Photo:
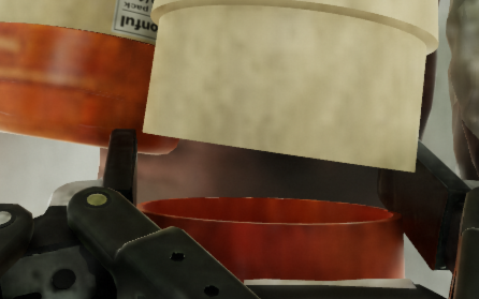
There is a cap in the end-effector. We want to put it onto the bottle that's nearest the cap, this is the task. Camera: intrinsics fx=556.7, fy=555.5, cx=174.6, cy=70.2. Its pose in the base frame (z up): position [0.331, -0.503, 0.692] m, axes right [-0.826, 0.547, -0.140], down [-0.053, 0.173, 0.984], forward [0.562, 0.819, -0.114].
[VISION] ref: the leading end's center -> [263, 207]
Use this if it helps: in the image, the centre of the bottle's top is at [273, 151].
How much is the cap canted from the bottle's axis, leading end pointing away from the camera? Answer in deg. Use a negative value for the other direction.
0
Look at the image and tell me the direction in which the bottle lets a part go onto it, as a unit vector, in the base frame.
[0.00, 0.00, -1.00]
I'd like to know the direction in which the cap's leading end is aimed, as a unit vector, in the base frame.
[0.12, -0.04, -0.99]
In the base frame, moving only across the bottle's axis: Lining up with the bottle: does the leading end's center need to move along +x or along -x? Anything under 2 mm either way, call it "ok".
-x
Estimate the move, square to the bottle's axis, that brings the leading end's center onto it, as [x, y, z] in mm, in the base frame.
[-7.8, -15.3, 0.0]
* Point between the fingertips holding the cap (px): [255, 148]
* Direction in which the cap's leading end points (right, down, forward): [0.02, -0.99, 0.14]
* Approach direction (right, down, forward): [0.14, -0.98, 0.11]
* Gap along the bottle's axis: 16.2 mm
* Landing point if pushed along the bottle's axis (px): [270, 151]
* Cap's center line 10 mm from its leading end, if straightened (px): [258, 242]
